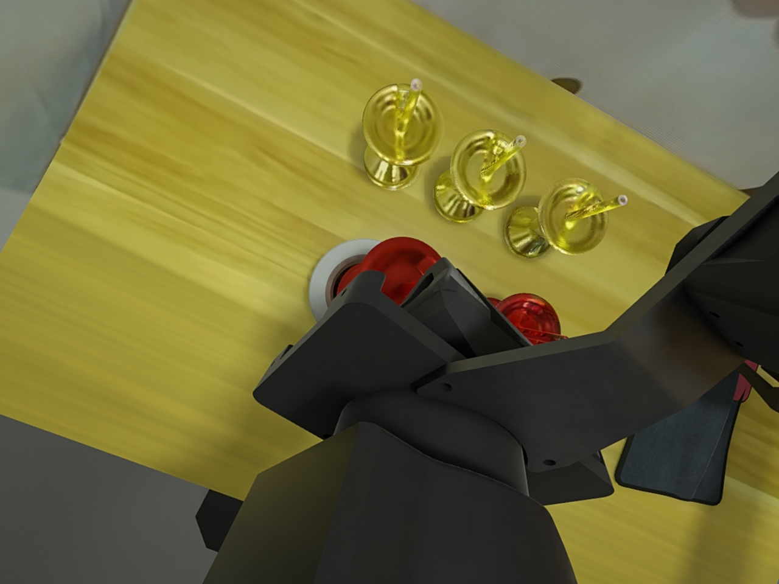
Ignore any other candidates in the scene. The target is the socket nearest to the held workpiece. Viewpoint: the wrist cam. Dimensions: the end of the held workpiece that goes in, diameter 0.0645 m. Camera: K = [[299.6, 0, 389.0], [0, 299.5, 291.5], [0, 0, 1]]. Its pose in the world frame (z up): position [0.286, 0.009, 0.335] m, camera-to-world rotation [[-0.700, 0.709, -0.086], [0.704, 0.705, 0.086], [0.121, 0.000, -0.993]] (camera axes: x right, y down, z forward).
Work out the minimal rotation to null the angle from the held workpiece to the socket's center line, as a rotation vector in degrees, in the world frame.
[8, 15, 0]
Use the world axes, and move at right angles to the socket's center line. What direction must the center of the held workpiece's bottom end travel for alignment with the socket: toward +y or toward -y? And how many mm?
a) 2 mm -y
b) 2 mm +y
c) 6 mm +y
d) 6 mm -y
d
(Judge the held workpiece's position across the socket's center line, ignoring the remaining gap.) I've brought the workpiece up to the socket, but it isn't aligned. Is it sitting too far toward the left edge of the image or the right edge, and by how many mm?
The right edge, 5 mm
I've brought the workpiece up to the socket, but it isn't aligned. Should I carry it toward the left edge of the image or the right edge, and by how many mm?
The left edge, 5 mm
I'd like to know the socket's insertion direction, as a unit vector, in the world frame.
[0.00, 0.00, -1.00]
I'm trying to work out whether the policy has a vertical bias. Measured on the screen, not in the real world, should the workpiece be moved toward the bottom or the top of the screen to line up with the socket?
Top
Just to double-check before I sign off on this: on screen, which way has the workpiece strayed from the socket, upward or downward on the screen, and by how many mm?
Downward, 3 mm
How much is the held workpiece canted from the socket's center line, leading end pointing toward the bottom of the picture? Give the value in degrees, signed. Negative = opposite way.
4.9
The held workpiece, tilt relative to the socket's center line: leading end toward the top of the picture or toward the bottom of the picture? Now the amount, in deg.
4.9° down
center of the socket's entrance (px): (365, 293)
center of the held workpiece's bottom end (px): (371, 297)
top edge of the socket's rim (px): (365, 259)
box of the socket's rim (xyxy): [330, 259, 399, 328]
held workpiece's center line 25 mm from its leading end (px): (381, 295)
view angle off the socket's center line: 2.4°
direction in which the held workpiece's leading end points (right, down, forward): [-0.38, 0.09, 0.92]
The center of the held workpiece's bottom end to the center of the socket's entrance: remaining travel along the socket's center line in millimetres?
Hard to tell when looking along the axis: probably 7 to 37 mm. A side view would settle it.
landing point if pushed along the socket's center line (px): (370, 296)
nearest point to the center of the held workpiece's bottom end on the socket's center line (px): (365, 293)
